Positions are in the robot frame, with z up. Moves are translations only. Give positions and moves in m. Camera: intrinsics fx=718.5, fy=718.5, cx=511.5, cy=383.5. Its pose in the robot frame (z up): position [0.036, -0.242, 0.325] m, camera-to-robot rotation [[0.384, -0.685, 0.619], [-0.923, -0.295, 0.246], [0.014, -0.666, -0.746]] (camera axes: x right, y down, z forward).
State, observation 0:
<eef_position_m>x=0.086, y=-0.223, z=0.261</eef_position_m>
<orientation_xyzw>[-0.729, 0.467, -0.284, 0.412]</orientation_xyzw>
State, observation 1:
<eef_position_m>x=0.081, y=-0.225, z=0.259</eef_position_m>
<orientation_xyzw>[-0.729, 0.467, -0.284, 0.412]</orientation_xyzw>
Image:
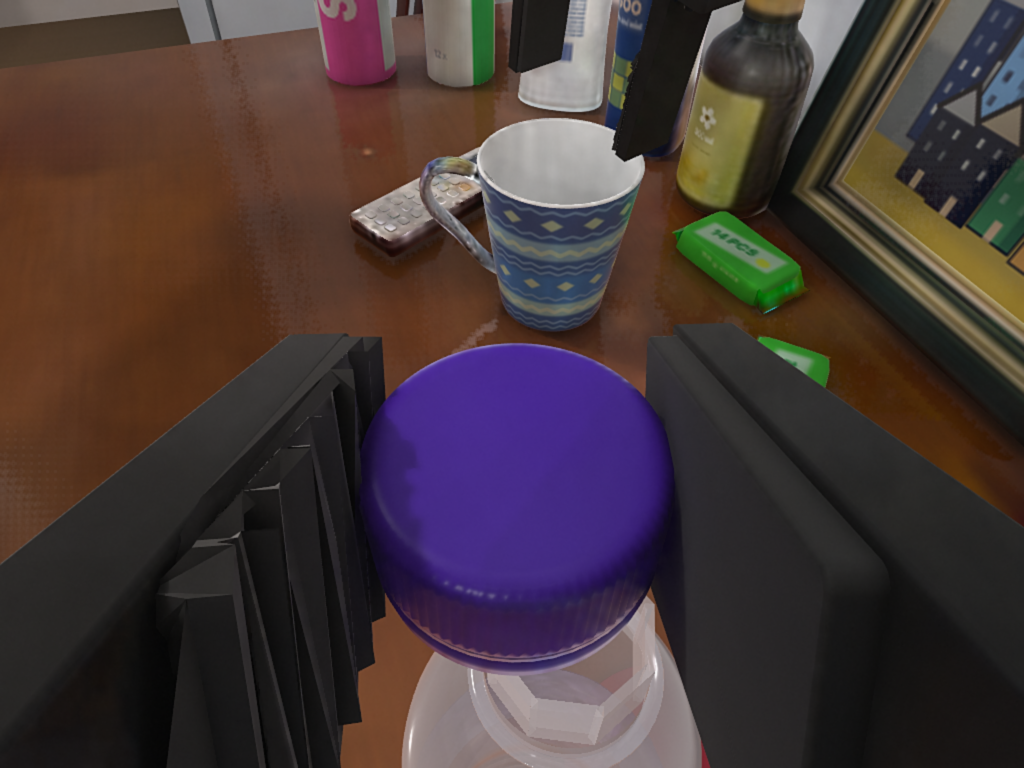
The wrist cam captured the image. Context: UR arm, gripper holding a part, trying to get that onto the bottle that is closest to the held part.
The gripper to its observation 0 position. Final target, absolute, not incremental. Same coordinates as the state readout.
x=0.086, y=-0.223, z=0.261

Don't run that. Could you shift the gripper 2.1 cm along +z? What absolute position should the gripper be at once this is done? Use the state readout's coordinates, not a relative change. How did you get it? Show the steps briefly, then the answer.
Now at x=0.081, y=-0.225, z=0.259
Move by x=0.000, y=0.000, z=0.021
x: 0.081 + 0.000 = 0.081
y: -0.225 + 0.000 = -0.225
z: 0.259 + 0.021 = 0.280
=> x=0.081, y=-0.225, z=0.280

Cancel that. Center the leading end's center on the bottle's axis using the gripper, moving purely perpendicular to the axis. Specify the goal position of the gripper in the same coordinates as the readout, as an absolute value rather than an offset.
x=0.086, y=-0.232, z=0.259
